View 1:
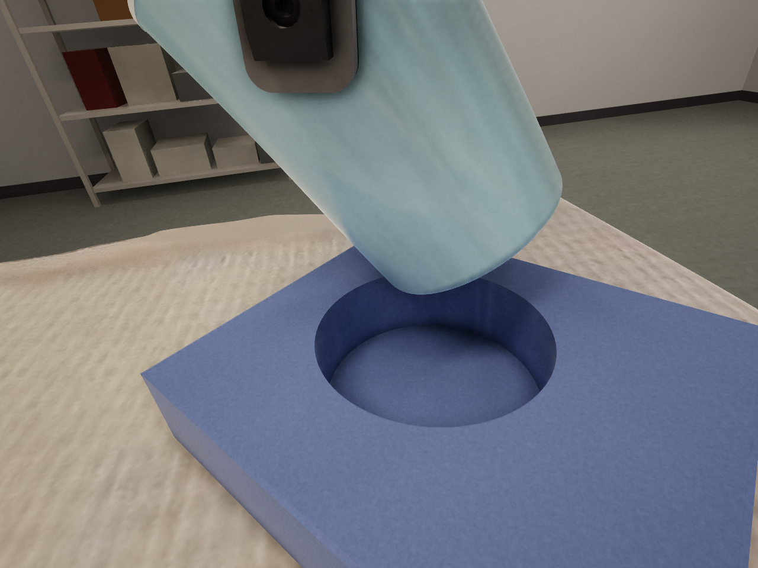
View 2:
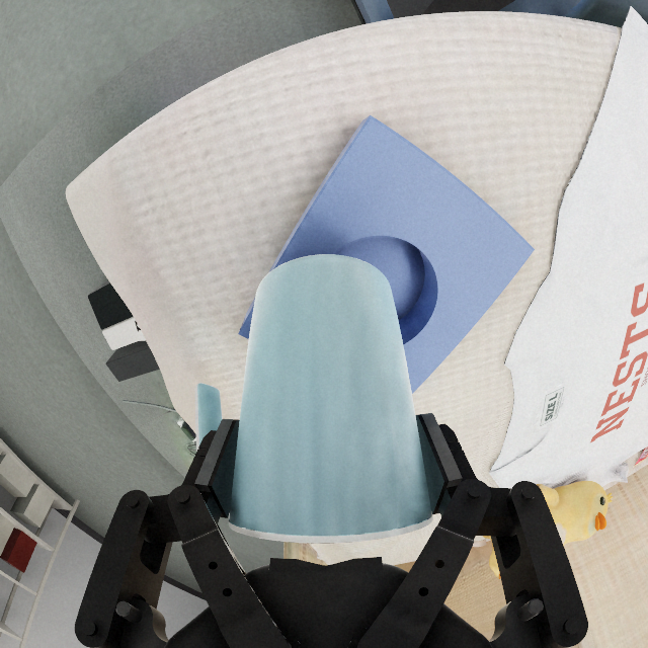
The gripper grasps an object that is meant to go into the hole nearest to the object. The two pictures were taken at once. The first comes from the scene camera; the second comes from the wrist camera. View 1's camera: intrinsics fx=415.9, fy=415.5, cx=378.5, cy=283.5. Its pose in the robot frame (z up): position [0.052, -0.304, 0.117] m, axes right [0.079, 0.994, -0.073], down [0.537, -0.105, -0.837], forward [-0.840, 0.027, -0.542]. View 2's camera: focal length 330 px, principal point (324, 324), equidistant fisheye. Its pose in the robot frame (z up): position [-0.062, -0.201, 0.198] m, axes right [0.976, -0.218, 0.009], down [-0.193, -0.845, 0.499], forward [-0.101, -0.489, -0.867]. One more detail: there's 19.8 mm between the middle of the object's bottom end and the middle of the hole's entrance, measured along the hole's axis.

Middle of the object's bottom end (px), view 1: (471, 233)
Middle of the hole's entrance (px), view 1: (430, 331)
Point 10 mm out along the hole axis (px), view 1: (430, 305)
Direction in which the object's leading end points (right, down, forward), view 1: [0.60, 0.70, 0.39]
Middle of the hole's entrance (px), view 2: (375, 299)
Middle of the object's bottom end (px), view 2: (323, 293)
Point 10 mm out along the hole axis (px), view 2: (378, 307)
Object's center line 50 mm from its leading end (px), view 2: (326, 393)
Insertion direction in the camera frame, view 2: [-0.01, -0.50, 0.87]
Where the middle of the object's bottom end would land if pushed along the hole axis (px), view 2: (322, 277)
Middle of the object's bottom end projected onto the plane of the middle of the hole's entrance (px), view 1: (468, 281)
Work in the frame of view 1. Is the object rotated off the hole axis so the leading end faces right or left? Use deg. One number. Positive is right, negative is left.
33
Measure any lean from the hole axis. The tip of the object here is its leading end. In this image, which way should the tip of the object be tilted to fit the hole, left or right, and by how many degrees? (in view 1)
Left, 33 degrees
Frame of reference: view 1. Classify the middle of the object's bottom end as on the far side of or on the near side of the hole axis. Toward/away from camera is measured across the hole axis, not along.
Far side
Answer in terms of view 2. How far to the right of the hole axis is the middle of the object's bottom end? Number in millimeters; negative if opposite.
-26
